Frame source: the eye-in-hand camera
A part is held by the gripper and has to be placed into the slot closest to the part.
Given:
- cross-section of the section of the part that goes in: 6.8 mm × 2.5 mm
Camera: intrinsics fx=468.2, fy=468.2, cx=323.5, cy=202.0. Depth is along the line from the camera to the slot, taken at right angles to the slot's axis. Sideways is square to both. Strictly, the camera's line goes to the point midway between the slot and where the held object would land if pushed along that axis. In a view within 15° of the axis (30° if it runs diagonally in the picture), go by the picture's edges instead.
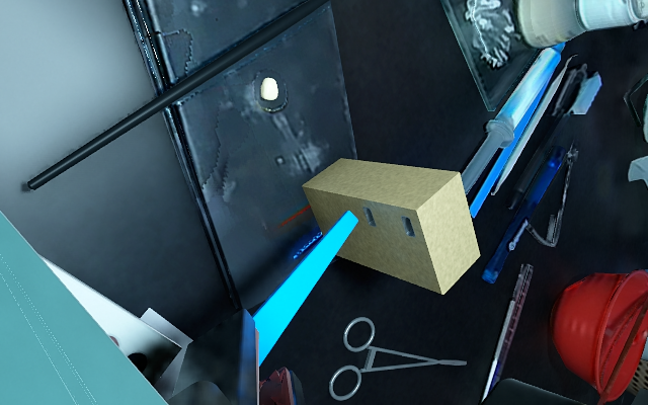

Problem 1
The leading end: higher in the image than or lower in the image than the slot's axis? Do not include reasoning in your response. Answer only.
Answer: higher
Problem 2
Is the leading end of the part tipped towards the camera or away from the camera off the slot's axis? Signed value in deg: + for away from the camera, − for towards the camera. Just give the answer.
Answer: +17
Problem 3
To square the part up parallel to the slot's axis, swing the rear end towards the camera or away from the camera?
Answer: away
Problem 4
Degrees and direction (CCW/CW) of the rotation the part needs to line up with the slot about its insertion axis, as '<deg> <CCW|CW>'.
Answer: 17 CW
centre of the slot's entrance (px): [369, 217]
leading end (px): [352, 215]
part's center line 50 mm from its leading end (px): [282, 304]
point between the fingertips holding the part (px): [245, 365]
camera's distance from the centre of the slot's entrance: 18.5 cm
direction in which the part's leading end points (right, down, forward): [0.47, -0.53, 0.70]
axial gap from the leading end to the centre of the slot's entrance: 6.4 mm
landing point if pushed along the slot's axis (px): [363, 206]
